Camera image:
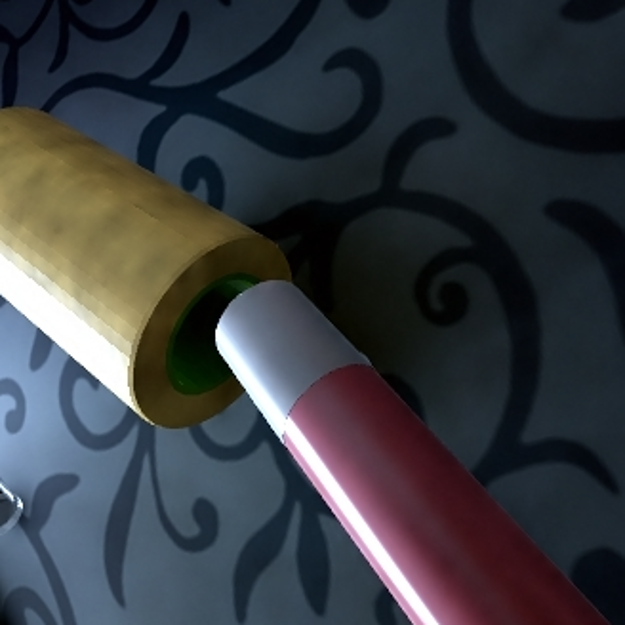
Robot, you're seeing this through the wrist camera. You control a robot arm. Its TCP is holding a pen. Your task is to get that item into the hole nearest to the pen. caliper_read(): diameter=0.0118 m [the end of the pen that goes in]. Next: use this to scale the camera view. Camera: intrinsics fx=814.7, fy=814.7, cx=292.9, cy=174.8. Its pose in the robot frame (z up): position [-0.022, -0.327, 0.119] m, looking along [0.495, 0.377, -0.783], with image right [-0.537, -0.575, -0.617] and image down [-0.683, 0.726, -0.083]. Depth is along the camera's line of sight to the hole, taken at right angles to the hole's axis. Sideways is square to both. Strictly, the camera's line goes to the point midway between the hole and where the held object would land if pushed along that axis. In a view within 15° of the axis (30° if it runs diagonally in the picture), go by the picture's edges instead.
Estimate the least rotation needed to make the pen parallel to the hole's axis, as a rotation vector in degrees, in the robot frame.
[5, -12, 8]
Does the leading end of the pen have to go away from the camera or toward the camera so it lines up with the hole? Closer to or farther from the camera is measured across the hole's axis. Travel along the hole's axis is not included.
Away
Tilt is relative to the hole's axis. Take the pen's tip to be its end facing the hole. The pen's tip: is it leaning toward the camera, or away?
away
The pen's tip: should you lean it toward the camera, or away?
toward
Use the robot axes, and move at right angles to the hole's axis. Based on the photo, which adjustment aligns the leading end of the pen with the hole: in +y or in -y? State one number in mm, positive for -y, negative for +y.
-7.5
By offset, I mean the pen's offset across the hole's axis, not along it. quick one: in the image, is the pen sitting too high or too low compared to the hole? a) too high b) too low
a
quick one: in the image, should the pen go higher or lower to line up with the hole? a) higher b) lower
b
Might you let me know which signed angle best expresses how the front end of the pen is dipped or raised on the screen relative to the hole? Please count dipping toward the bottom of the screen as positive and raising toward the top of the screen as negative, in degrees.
-13°
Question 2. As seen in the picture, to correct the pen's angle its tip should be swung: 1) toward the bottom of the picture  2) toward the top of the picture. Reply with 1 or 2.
1
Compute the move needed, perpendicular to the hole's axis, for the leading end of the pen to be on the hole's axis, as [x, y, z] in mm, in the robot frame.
[-3.1, 7.5, -7.5]
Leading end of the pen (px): (256,317)
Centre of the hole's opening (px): (219,334)
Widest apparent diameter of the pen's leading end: 101 px
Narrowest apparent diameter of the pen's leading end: 67 px
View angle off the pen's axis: 48°
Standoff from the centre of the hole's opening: 10.4 mm
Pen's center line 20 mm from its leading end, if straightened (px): (398,410)
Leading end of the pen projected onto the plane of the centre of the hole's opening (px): (196,277)
